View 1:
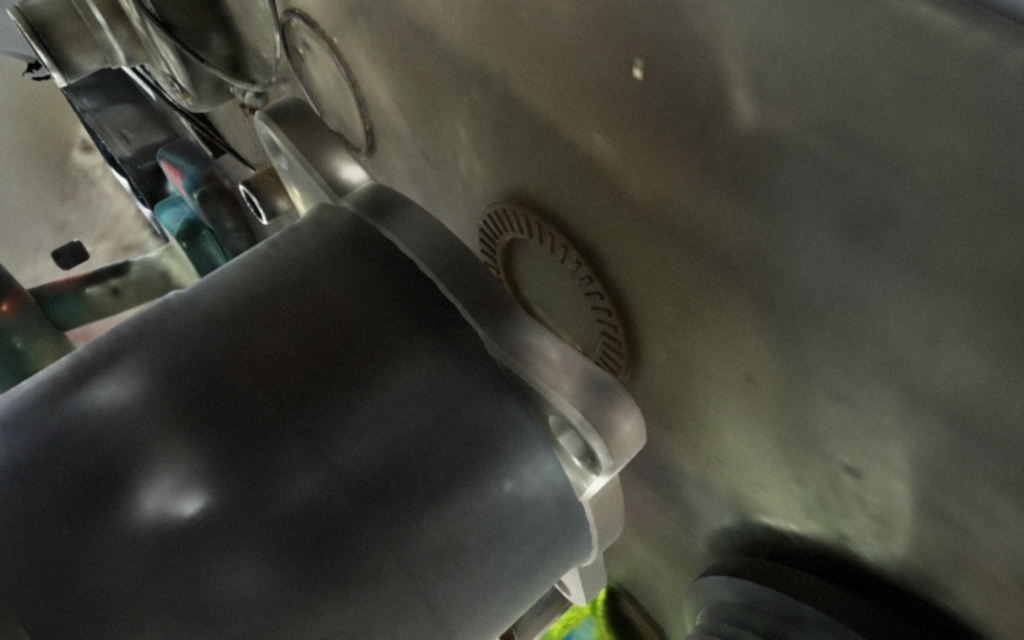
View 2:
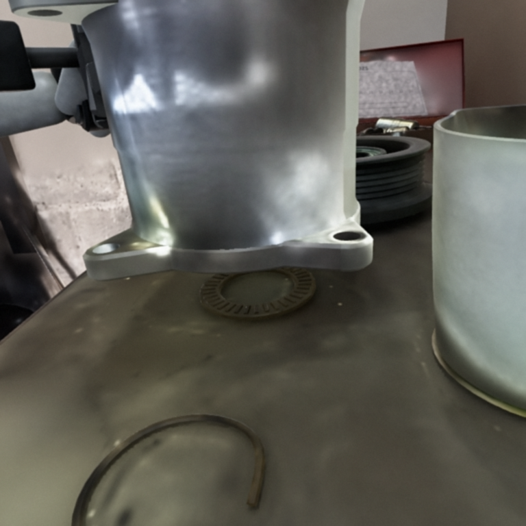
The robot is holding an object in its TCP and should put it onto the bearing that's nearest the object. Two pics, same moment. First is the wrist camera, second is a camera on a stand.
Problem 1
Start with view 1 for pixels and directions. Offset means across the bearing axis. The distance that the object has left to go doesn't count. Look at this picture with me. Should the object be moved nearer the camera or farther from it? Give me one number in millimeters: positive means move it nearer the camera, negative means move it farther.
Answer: -3.0 mm

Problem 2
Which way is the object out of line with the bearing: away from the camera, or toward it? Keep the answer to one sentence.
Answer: It is out of line toward the camera.

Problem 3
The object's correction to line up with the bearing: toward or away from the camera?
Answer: Away
